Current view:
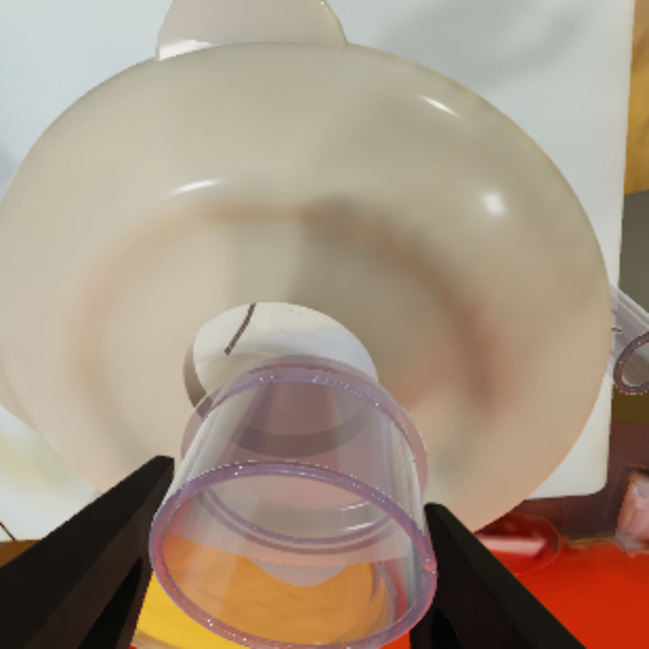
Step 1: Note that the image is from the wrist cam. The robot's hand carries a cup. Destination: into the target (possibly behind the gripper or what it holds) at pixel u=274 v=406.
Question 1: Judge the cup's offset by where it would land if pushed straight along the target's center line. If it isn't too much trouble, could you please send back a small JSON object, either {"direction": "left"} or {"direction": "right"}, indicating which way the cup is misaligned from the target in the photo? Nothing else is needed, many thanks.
{"direction": "right"}
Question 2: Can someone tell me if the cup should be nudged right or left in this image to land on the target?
It should be nudged left.
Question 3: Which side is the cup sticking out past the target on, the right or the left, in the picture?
right
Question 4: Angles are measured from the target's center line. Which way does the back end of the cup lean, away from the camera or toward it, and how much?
Toward the camera, 4 degrees.
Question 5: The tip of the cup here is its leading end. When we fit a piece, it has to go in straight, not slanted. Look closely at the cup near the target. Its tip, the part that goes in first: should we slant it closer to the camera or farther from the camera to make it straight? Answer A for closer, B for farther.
A
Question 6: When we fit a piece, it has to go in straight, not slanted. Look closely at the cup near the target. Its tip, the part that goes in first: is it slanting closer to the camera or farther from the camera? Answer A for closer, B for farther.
B
